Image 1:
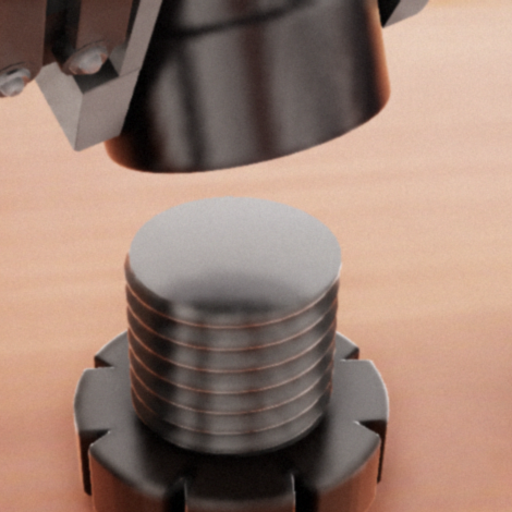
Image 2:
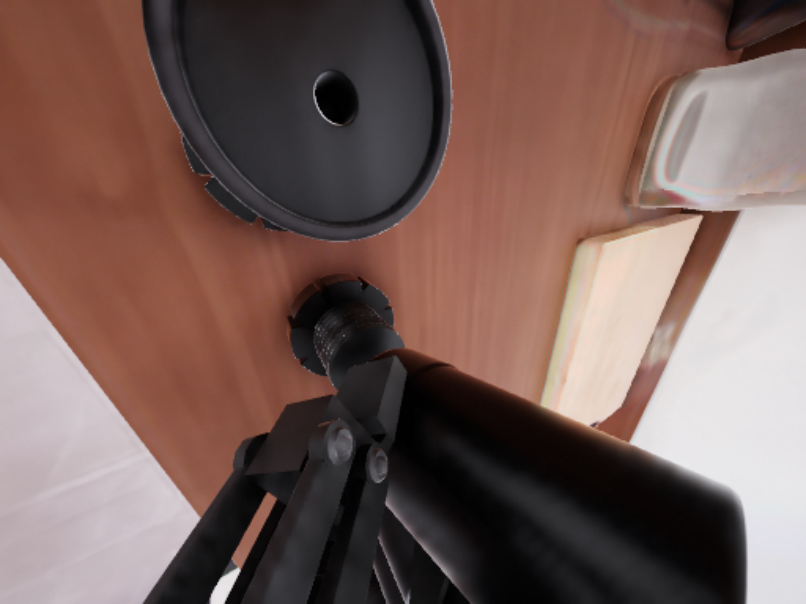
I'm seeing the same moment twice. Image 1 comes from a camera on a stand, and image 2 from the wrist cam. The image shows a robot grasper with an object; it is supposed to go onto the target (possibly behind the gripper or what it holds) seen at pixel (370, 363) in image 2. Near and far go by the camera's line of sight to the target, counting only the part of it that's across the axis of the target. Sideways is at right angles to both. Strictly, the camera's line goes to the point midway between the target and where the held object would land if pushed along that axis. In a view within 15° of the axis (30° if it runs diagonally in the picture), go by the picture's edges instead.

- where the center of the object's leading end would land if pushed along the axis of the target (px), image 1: (245, 259)
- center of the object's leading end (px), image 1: (247, 120)
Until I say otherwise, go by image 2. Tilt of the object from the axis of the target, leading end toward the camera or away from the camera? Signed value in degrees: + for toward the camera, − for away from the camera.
-6
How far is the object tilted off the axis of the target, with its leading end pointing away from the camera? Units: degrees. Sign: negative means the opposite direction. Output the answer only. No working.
6
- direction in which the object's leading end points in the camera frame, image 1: [0.20, 0.87, 0.45]
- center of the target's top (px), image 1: (234, 251)
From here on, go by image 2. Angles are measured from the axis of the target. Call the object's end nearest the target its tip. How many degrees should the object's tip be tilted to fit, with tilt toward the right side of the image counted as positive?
15°
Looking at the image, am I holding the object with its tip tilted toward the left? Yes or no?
Yes
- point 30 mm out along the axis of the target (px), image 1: (236, 79)
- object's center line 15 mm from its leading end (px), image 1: (226, 20)
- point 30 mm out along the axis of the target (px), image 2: (404, 410)
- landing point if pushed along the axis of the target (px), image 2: (365, 368)
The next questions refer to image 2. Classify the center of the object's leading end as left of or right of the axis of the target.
left
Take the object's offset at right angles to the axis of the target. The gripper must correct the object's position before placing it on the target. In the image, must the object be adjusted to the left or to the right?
To the right
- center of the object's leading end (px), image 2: (390, 406)
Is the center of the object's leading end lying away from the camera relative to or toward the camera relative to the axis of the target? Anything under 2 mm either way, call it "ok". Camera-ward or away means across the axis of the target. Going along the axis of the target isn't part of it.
ok
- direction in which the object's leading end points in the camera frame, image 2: [-0.64, -0.12, 0.76]
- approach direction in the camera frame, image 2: [-0.49, -0.35, 0.79]
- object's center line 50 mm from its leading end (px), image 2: (533, 507)
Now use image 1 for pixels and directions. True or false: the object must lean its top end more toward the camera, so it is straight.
True
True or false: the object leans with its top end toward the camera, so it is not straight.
False
